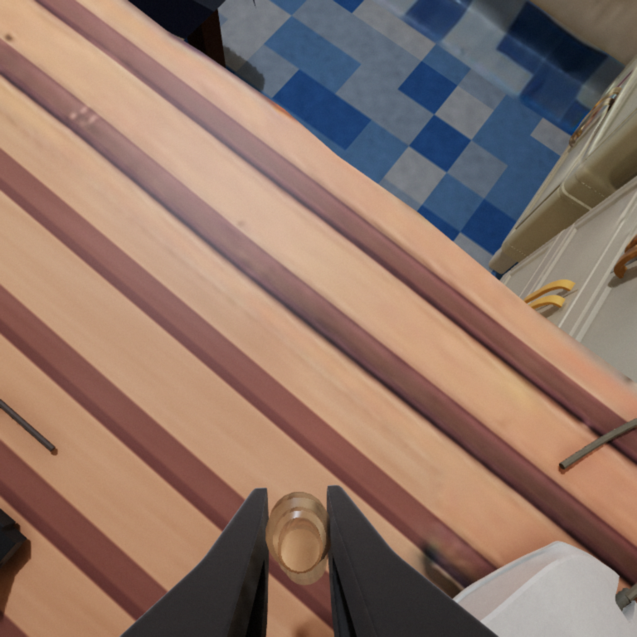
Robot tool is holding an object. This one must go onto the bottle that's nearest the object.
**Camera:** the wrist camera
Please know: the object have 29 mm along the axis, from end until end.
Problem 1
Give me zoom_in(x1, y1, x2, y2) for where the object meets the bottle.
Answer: zoom_in(180, 400, 410, 630)
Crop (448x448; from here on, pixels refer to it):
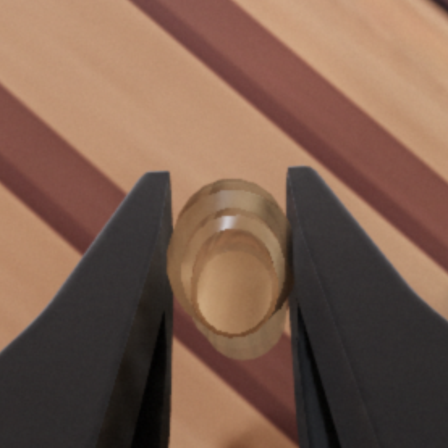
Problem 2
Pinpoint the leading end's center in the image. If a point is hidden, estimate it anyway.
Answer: (231, 239)
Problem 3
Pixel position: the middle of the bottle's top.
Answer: (244, 313)
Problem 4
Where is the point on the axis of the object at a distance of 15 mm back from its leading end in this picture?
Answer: (232, 262)
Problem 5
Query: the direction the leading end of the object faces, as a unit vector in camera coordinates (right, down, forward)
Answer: [-0.05, 0.26, 0.96]
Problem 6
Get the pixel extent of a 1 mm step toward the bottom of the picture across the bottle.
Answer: 8.9
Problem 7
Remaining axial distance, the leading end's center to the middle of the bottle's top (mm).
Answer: Can't tell exactly when looking along the axis: probably 0 to 9 mm. A side view would settle it.
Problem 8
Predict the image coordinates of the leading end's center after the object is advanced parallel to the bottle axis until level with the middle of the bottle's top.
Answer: (229, 232)
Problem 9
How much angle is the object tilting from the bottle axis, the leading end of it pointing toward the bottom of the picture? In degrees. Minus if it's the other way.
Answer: 2
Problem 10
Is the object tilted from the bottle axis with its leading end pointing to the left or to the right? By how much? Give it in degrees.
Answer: Right, 2 deg
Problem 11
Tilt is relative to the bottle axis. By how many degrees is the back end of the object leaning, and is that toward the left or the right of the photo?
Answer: 2°, toward the left.
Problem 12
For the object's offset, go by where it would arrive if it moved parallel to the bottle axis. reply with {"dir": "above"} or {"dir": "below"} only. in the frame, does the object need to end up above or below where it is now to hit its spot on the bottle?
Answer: {"dir": "below"}
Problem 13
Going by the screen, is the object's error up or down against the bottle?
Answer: The error is up on the screen.
